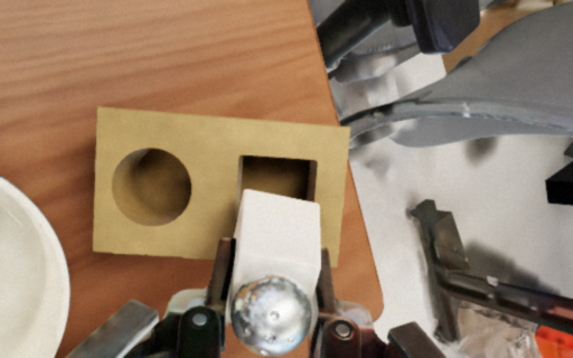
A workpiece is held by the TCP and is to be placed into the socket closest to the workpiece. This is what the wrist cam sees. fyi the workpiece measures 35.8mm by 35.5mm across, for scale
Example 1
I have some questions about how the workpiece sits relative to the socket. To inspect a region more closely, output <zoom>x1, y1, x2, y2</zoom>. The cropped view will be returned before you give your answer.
<zoom>180, 98, 440, 358</zoom>
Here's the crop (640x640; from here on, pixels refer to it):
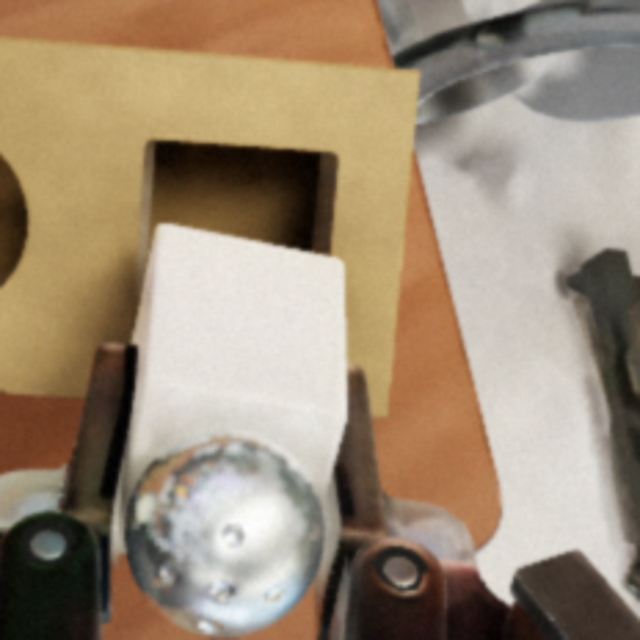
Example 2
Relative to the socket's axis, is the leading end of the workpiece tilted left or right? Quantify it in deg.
right, 1 deg
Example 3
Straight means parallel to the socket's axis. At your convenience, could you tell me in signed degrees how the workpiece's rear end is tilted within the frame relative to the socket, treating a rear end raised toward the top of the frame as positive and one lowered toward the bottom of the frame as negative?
-10°
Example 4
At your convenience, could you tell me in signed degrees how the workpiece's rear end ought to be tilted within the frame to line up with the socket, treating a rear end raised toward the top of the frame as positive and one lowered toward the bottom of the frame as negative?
+10°
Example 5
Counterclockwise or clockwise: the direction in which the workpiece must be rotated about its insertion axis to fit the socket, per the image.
counterclockwise
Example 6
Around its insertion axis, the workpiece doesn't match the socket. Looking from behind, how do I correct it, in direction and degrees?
Counter-clockwise by 8°
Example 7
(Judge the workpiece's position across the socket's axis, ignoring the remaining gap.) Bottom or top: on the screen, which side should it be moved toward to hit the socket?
top
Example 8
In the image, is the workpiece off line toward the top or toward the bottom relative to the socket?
Toward the bottom
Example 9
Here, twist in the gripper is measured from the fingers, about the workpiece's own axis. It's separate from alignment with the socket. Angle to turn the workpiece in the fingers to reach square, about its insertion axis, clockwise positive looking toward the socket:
-7°
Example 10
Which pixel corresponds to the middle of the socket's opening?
[235, 241]
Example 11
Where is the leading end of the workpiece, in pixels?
[231, 325]
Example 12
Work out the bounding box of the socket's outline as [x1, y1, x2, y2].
[132, 137, 339, 343]
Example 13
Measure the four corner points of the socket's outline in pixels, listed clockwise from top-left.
[144, 137], [339, 152], [322, 343], [132, 330]
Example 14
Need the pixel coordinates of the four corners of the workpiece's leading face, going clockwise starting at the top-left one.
[157, 218], [344, 257], [300, 426], [121, 391]
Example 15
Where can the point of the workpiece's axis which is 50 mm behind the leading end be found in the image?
[227, 461]
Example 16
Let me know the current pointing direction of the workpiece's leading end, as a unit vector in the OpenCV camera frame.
[-0.02, -0.28, 0.96]
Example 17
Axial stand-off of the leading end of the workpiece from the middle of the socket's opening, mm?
Unclear from nearly end-on: roughly 0 to 16 mm. A side view would help.
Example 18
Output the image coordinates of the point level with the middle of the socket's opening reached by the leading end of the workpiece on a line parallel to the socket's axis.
[231, 321]
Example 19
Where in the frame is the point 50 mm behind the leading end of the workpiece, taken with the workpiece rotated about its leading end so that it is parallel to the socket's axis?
[235, 406]
